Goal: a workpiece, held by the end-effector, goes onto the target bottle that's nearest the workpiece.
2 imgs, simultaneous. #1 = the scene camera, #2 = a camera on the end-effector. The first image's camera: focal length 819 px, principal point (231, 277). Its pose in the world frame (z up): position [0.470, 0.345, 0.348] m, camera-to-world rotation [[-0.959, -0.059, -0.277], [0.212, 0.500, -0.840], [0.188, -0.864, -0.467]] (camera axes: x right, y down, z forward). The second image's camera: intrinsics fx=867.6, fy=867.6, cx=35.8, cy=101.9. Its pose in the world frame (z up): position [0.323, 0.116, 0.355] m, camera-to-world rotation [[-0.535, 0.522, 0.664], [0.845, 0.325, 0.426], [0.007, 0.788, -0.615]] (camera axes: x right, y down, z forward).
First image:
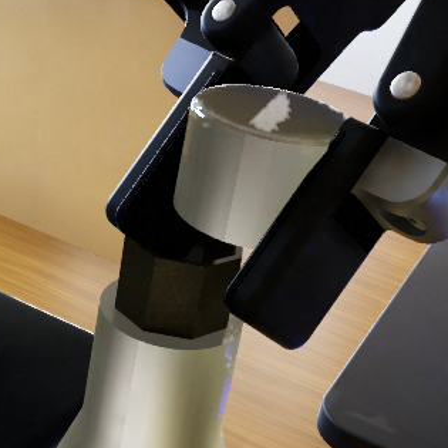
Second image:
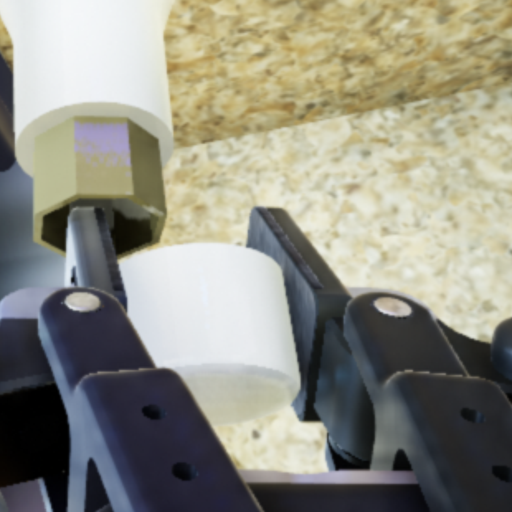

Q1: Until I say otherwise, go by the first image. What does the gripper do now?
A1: Move the workpiece 12 mm left and 9 mm away from the camera. Then push it straight on.

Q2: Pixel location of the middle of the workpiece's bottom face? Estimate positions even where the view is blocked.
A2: (255, 212)

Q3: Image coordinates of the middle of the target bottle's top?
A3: (185, 236)

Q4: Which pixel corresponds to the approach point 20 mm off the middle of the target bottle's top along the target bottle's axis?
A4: (202, 142)

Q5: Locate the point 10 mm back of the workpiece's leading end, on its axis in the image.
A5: (266, 162)

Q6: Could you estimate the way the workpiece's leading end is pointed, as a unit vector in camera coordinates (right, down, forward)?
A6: [-0.18, 0.86, 0.48]

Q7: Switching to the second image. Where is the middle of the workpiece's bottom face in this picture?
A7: (191, 285)

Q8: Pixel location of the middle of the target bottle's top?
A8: (98, 228)

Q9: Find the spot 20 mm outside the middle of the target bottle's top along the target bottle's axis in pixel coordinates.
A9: (105, 333)

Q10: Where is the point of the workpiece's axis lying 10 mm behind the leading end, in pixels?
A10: (198, 341)

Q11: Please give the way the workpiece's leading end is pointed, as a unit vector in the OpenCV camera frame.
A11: [-0.01, -0.80, 0.61]

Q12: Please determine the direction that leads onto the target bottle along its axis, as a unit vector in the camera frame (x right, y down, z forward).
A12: [-0.01, -0.79, 0.62]

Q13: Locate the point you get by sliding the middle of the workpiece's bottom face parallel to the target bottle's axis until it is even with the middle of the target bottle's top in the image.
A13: (183, 224)

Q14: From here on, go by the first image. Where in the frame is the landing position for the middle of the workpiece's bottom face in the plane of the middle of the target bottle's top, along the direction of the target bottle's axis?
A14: (242, 268)

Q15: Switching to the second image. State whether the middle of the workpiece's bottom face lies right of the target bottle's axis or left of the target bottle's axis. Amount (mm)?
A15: 15 mm right

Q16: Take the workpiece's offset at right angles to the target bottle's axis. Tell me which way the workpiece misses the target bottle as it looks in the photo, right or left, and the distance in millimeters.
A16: Right, 15 millimeters
